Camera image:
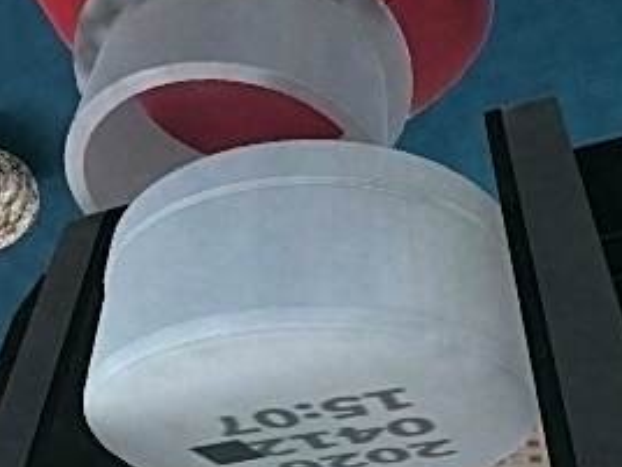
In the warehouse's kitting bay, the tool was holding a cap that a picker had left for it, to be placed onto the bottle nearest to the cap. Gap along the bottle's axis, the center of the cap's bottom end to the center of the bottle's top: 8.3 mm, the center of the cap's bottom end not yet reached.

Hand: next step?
Swing the cap's back end 2° left and 3° toward the camera, pivoting on its leading end. Shift the cap 10 mm left and 2 mm toward the camera. Then slide it straight on.
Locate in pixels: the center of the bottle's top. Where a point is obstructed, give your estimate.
(230, 194)
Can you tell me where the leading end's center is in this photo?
(317, 275)
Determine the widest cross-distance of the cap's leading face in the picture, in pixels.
406 px
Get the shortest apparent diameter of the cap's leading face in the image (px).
226 px
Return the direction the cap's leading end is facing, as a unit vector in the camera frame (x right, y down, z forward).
[-0.02, -0.80, 0.60]
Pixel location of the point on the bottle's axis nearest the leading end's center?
(219, 256)
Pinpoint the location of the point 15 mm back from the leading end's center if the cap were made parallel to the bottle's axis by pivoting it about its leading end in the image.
(310, 413)
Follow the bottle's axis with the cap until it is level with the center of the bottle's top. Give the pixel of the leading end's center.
(320, 214)
